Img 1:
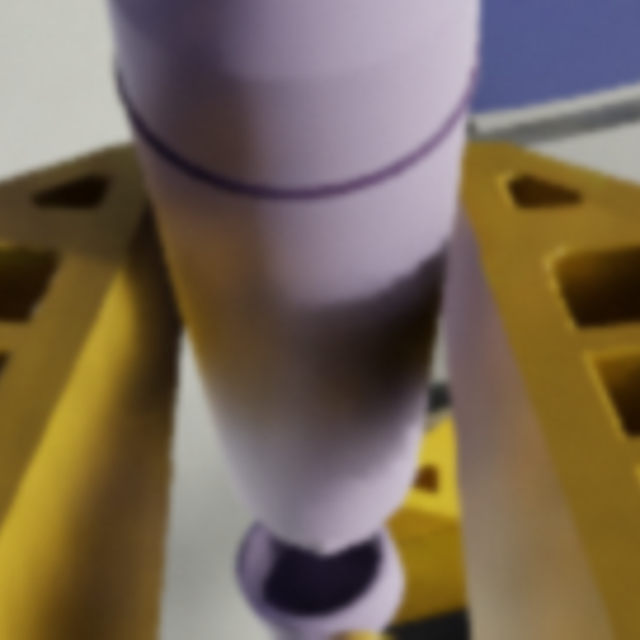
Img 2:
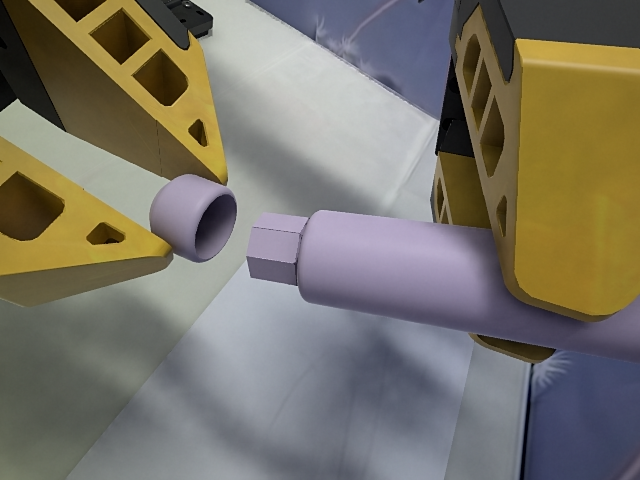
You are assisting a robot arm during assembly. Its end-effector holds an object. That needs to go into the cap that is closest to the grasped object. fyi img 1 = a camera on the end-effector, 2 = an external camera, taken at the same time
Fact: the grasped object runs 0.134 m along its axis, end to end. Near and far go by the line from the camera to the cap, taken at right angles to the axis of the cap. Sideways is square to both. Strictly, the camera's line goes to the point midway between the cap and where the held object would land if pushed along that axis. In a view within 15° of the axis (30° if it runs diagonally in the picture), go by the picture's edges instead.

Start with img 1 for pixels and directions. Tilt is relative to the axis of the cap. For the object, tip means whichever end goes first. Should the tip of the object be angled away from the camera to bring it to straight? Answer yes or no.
no
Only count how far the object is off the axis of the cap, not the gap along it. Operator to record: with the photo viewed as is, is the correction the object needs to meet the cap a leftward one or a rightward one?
Leftward
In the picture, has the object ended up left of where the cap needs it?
No
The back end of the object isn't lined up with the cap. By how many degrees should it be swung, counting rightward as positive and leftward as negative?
-5°
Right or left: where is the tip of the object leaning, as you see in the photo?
left
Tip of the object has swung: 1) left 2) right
1
